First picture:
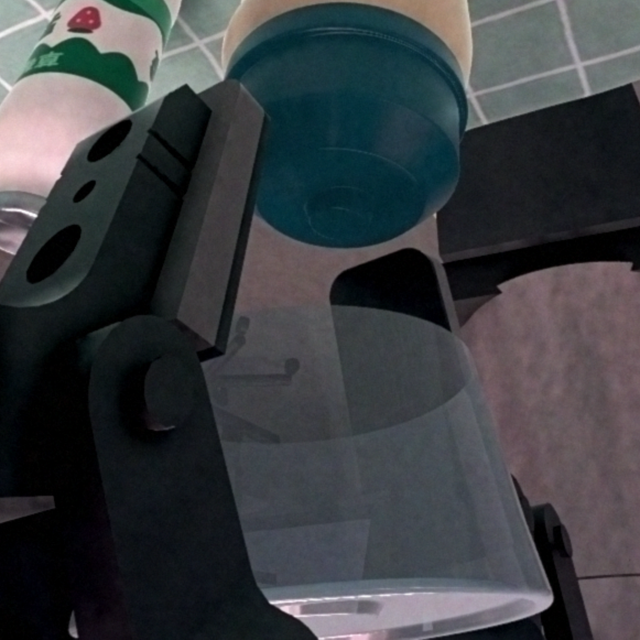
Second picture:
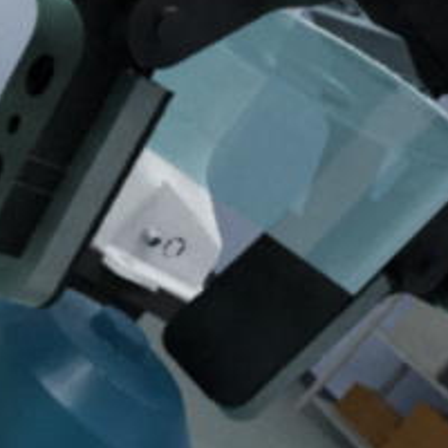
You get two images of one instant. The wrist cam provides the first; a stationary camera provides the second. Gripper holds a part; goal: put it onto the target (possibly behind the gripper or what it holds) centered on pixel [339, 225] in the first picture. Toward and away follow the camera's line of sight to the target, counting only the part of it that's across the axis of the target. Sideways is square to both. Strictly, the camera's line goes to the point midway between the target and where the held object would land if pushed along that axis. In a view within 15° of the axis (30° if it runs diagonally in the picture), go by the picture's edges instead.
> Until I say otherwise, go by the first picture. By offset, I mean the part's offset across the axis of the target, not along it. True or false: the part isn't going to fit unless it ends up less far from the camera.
False
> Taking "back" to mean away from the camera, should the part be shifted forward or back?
back
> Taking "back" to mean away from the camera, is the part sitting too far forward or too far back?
too far forward
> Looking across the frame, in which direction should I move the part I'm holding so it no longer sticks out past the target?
To the right.
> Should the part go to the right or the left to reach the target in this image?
The right
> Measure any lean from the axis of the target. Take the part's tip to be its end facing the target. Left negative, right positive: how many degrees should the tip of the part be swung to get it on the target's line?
5°
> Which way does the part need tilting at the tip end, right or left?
Right
